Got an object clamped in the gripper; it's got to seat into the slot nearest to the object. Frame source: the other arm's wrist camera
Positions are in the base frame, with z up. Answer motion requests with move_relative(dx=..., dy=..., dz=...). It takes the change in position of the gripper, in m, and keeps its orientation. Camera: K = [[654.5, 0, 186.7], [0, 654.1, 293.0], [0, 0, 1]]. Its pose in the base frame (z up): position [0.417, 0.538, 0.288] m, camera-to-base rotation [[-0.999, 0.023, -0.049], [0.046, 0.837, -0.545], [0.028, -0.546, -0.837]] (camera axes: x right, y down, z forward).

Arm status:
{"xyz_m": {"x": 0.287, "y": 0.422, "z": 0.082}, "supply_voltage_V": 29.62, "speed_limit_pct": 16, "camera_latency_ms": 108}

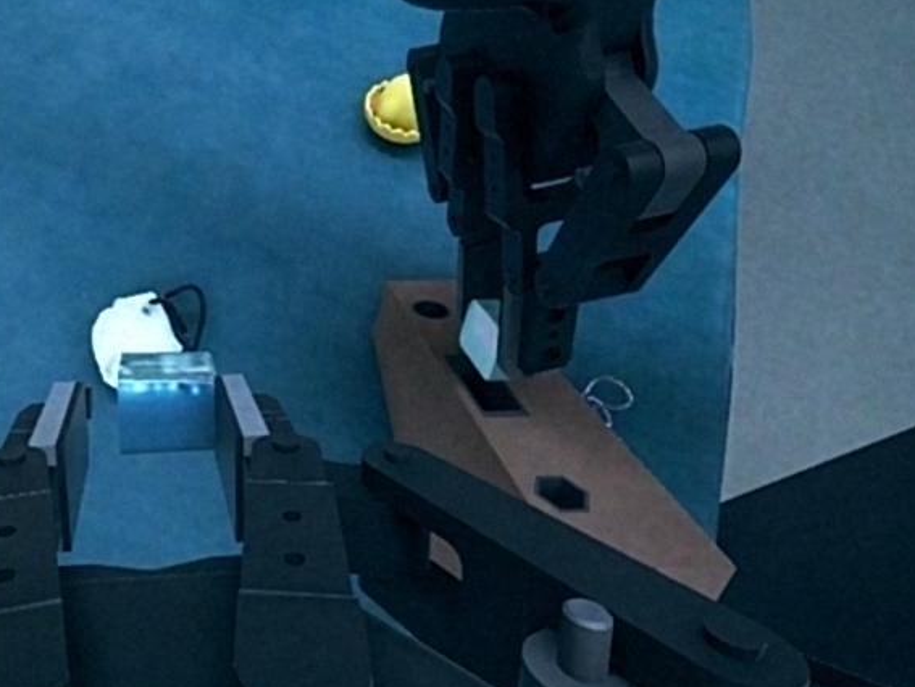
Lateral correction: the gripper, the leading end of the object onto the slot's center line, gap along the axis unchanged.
move_relative(dx=0.004, dy=0.008, dz=0.004)
